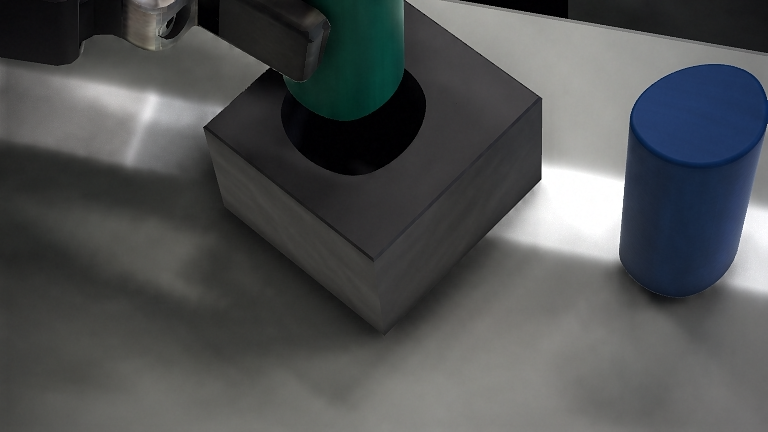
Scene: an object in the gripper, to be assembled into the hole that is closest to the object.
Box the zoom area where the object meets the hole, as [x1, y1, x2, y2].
[220, 0, 510, 290]
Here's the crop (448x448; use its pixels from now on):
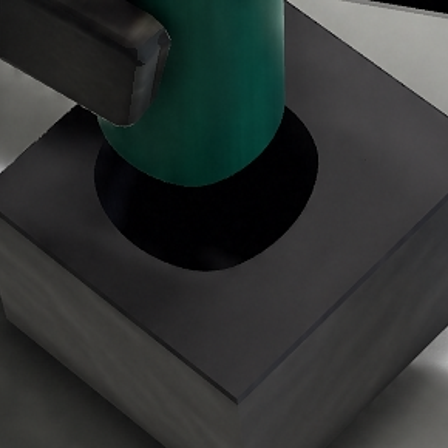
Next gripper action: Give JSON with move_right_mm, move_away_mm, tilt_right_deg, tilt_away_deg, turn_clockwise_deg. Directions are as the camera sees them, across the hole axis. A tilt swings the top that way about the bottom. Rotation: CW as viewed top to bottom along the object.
{"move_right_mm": 1.0, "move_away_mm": -7.2, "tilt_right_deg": -3, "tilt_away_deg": -3, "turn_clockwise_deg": 0}
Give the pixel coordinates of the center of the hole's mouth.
[206, 174]
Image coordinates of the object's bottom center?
[190, 112]
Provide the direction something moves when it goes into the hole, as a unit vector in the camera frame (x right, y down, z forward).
[0.06, 0.50, 0.87]
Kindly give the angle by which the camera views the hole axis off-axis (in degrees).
33.2°
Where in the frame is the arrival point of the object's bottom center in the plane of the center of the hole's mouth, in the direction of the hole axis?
[194, 134]
